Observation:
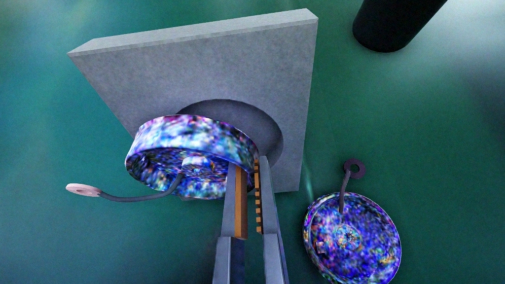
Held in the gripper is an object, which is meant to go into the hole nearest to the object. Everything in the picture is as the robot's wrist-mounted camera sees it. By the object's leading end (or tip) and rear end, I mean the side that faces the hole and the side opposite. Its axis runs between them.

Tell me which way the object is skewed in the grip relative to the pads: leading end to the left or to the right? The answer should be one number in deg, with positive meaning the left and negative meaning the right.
-3

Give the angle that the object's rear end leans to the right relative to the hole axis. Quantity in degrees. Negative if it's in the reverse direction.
-1

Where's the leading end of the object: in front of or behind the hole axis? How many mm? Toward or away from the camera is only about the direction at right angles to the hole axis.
1 mm in front

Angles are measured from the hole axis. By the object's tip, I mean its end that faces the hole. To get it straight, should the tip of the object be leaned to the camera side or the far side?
Lean it 11° to the far side.

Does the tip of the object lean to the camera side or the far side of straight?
It leans to the camera side, by 11°.

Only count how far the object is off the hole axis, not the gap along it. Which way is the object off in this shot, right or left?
It's off to the left.
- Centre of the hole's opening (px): (225, 149)
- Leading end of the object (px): (201, 151)
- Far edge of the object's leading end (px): (200, 174)
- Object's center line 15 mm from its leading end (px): (196, 172)
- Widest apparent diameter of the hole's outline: 119 px
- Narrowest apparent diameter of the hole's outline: 82 px
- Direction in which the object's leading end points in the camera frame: [0.03, -0.82, 0.57]
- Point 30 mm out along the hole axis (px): (222, 187)
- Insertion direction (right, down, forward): [-0.03, -0.70, 0.71]
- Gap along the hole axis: 6 mm
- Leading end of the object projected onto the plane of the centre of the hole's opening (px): (202, 144)
